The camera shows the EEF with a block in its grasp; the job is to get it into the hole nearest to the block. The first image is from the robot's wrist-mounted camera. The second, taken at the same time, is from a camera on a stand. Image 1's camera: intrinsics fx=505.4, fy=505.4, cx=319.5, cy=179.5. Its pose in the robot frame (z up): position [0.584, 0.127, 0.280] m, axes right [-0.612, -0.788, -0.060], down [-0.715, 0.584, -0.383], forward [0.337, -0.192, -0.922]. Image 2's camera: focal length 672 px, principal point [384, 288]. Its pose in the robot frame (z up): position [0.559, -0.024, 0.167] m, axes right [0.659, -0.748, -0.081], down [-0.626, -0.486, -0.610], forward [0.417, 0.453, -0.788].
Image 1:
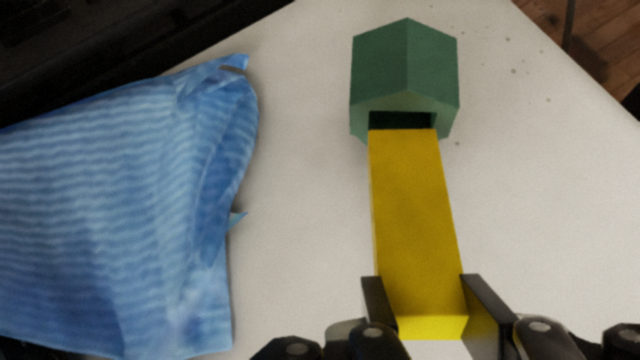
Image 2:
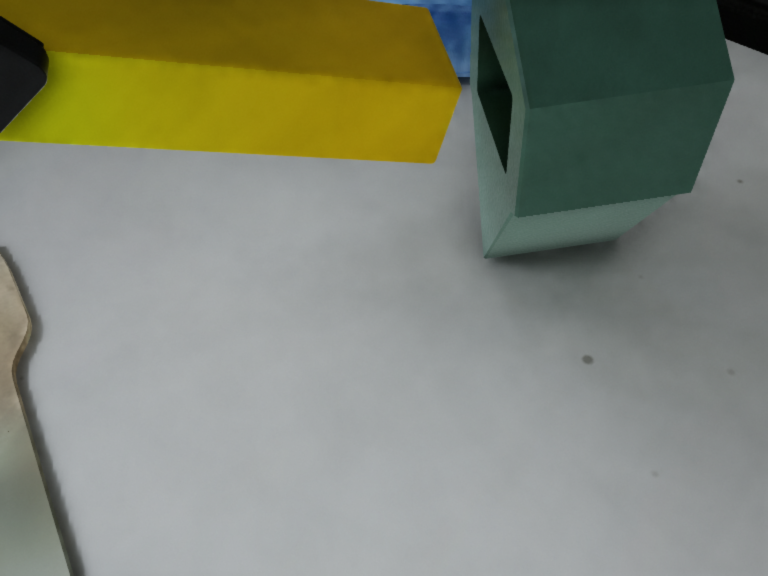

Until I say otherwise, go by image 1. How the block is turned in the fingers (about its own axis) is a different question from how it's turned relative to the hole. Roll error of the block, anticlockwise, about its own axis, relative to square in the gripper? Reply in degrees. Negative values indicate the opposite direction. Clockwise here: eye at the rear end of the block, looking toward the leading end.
+1
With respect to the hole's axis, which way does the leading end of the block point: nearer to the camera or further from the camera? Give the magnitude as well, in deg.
Further, 17°
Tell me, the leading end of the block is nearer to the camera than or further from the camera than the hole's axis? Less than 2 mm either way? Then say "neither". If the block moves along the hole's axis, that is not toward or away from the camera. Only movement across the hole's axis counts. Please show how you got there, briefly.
Image 1: leading end at [400, 143], hole at [401, 122]
Image 2: leading end at [432, 85], hole at [492, 93]
Let g be the gap along the axis, d the offset away from image 1's camera, and s the offset to the right in image 1
s ≈ -0.4 mm
In image 1 it looks 9.0 mm out along the axis: 0.87 g + 0.49 d = 9.0
In image 2 it looks -3.3 mm across the axis (down is positive): 0.84 d + 0.54 s = -3.3
Solving: g = 12.4 mm, d = -3.7 mm
Answer: Nearer
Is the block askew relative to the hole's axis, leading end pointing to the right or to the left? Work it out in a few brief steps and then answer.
Leading end at [400, 143]
50 mm back along its center line: [412, 242]
If it were straight, that would be at [399, 259]
The difference has a component of 12.8 px to the right
At about 2.71 px/mm, that's 12.8 / 2.71 = 4.7 mm
Its rear end leans asin(4.7 / 50) = 5° that way, so its leading end points to the left
Answer: Left
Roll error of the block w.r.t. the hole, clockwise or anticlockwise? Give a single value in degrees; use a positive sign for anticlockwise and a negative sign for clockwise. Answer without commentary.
0
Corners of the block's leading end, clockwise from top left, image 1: [368, 128], [435, 127], [430, 157], [366, 159]
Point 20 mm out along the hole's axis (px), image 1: [400, 163]
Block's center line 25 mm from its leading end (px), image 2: [309, 74]
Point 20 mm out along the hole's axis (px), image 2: [396, 107]
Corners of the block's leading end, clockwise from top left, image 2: [429, 6], [464, 87], [435, 166], [406, 83]
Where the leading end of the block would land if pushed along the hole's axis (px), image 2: [492, 76]
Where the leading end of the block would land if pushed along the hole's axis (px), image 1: [400, 118]
